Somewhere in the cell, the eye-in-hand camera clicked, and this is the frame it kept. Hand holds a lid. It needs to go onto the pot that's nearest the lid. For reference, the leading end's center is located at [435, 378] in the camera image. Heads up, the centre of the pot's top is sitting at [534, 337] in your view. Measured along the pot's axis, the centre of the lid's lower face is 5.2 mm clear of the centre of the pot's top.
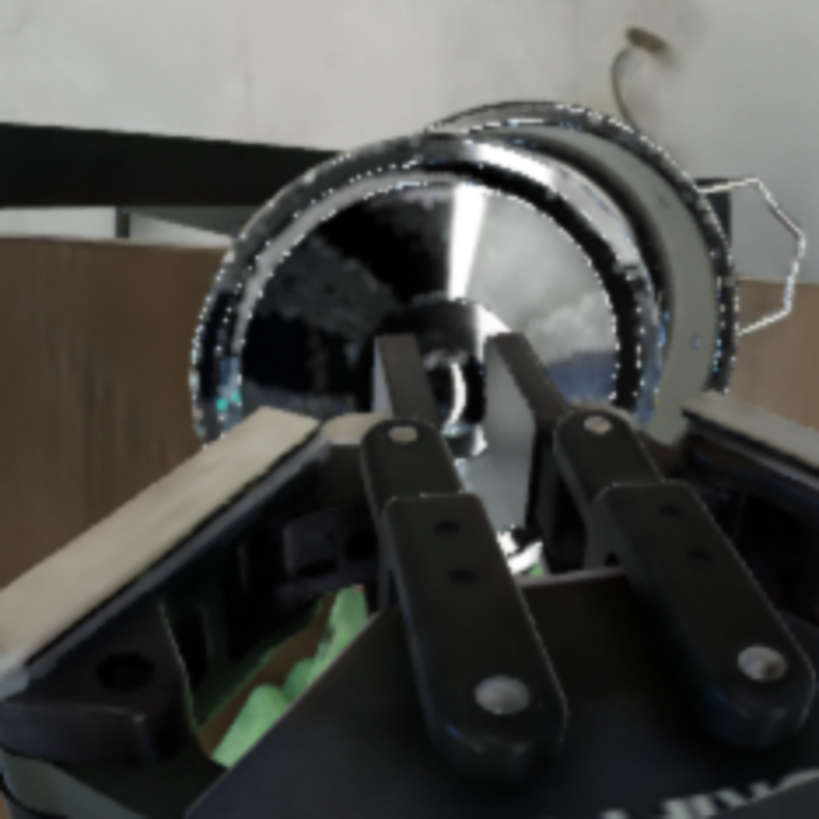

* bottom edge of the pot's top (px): [521, 554]
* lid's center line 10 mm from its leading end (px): [446, 392]
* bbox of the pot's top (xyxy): [299, 100, 741, 553]
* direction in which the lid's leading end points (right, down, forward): [-0.09, -0.18, 0.98]
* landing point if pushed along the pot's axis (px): [431, 372]
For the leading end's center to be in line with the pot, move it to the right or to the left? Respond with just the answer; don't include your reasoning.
right
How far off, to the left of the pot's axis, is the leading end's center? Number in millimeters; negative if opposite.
21.9
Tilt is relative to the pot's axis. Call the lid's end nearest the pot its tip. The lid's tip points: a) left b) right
a
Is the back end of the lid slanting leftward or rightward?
It slants rightward.
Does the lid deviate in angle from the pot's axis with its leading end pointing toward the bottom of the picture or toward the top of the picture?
up
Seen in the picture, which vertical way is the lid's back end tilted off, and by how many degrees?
Down, 3°
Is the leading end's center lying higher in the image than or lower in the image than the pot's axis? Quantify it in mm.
7.2 mm lower
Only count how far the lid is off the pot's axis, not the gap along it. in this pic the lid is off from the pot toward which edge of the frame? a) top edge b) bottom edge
b
